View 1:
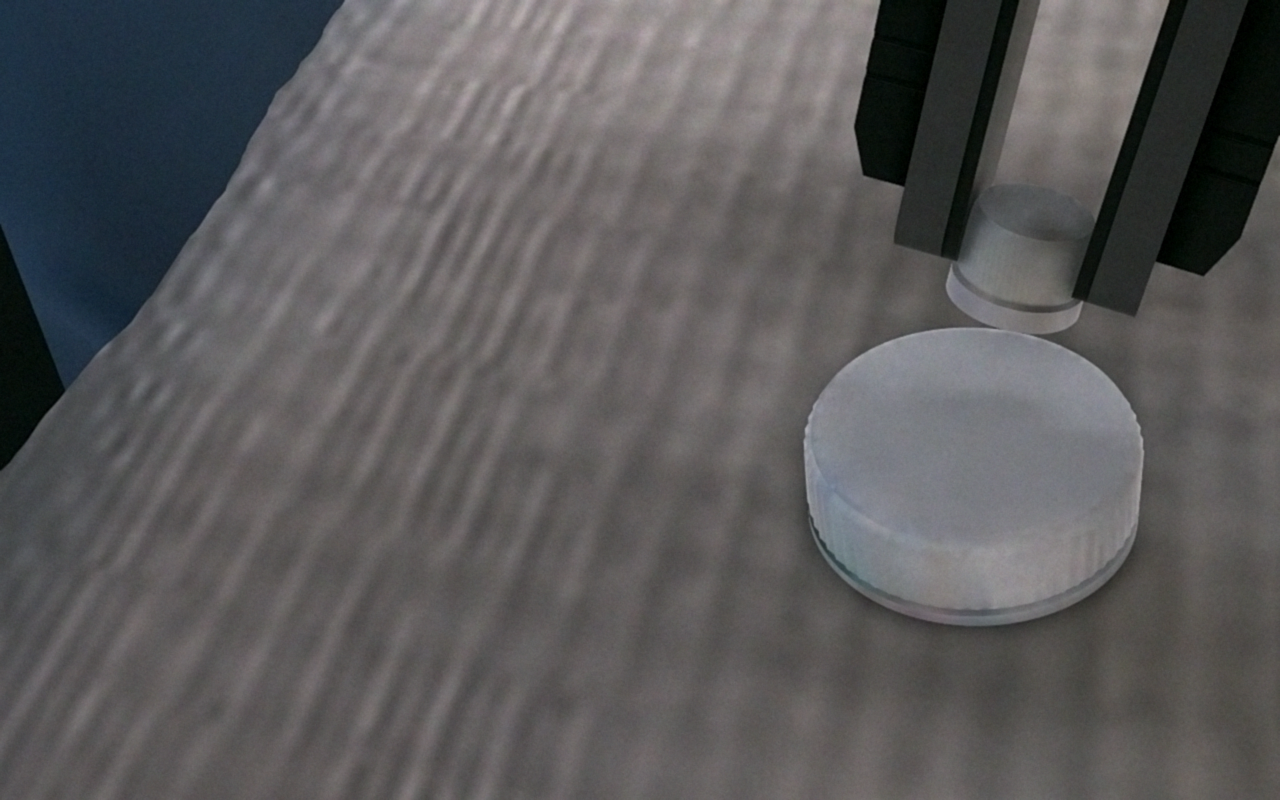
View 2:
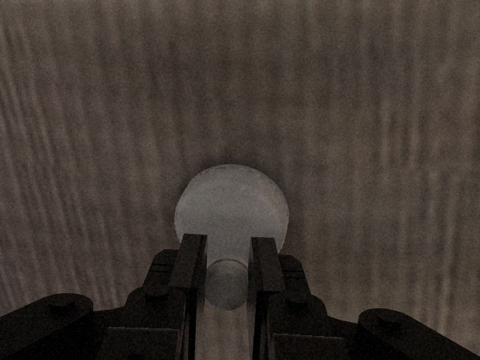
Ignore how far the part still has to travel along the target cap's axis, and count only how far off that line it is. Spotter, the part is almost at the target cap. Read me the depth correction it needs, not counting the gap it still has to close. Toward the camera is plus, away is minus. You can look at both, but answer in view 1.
-2.7 mm
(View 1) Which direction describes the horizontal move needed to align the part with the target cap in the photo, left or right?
Left
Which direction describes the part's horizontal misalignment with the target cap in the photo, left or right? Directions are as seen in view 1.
Right
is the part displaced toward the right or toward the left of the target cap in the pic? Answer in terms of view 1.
toward the right
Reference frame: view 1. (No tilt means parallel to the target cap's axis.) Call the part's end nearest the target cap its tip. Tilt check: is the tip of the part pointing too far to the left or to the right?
left
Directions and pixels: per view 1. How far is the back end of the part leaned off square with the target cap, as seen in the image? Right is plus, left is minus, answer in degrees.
11°
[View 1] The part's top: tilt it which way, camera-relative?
Toward the camera.
